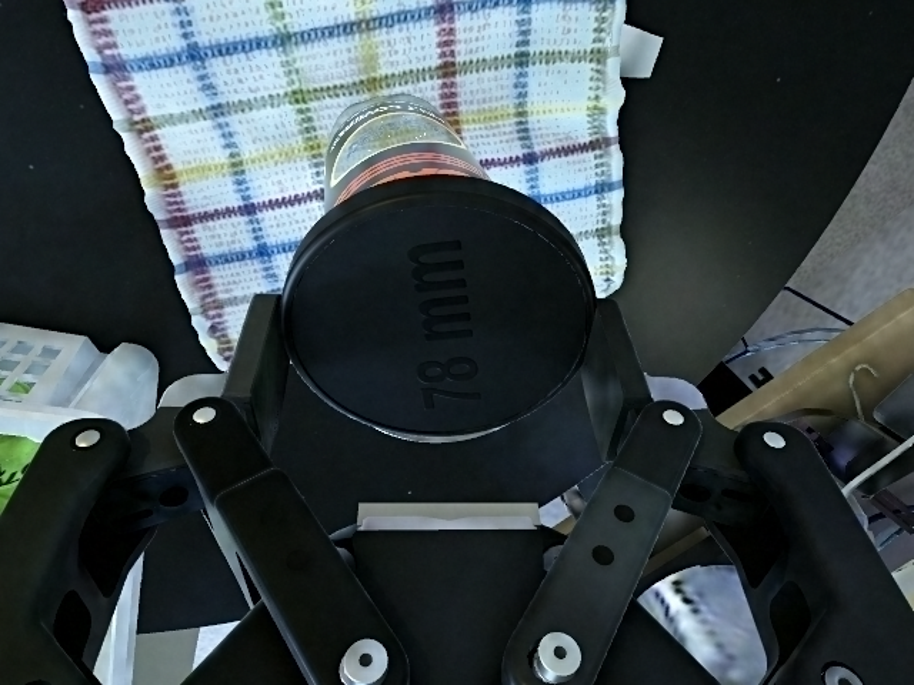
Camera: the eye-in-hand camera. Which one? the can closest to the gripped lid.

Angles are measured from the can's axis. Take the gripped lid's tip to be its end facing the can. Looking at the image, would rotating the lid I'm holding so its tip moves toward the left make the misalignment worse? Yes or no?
No

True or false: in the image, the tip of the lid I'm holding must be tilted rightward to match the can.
False

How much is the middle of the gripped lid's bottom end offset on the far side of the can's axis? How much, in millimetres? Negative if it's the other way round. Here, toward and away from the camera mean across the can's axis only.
-17.1

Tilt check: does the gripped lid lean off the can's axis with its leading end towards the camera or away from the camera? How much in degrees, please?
towards, 8 deg

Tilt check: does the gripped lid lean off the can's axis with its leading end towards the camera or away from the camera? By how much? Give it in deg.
towards, 8 deg
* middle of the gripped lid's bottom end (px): (439, 313)
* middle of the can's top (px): (453, 343)
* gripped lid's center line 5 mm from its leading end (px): (439, 325)
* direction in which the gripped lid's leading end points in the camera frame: [-0.04, -0.66, 0.75]
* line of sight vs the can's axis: 33 deg
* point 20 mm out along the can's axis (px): (466, 382)
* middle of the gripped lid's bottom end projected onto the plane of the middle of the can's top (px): (433, 295)
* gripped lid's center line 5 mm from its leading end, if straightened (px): (442, 323)
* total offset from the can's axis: 17.1 mm
